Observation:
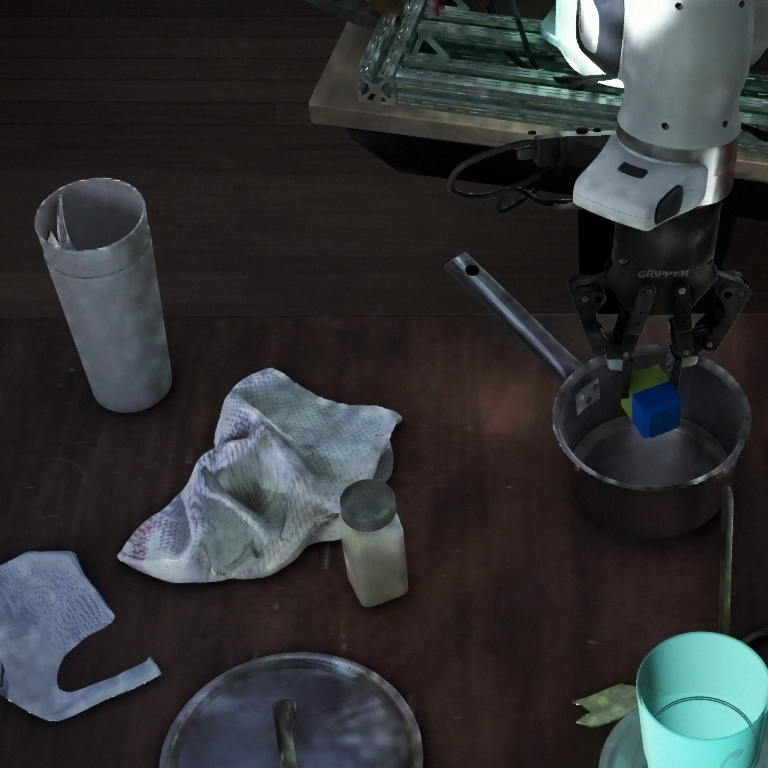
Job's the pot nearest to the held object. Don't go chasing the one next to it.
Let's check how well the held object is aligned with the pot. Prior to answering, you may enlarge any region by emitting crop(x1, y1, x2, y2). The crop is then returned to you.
crop(428, 270, 768, 610)
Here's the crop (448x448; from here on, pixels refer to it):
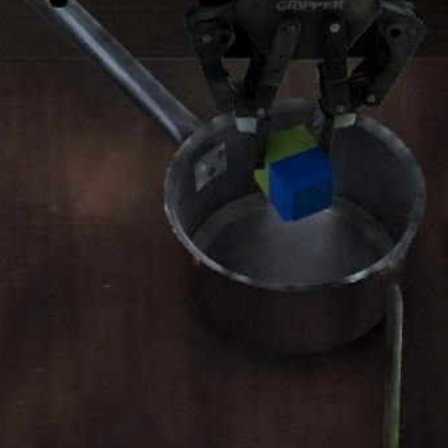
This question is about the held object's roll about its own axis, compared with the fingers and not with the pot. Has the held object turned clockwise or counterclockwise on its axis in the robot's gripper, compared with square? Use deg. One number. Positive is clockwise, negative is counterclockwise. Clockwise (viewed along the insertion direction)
-16
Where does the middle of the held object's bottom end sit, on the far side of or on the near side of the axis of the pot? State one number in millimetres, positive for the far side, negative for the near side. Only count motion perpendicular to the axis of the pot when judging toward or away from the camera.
-8.2
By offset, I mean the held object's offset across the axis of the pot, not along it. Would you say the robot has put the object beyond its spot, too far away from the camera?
No
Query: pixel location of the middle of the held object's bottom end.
(294, 192)
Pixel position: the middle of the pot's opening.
(293, 191)
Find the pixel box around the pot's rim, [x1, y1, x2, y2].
[170, 103, 418, 285]
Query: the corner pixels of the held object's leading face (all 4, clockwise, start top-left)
(254, 178), (302, 160), (334, 206), (285, 224)
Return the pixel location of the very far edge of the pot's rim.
(295, 103)
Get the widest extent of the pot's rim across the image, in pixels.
248
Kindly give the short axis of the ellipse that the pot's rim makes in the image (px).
180
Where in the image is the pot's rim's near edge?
(291, 285)
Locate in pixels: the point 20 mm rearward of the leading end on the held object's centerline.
(294, 169)
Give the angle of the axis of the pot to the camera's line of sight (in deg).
43
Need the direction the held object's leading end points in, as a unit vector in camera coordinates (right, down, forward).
[0.09, 0.67, 0.73]
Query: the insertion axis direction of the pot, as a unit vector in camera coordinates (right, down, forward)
[0.08, 0.69, 0.72]
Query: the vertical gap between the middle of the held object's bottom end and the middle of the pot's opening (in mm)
8.8
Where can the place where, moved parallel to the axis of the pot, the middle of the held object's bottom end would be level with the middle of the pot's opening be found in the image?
(293, 202)
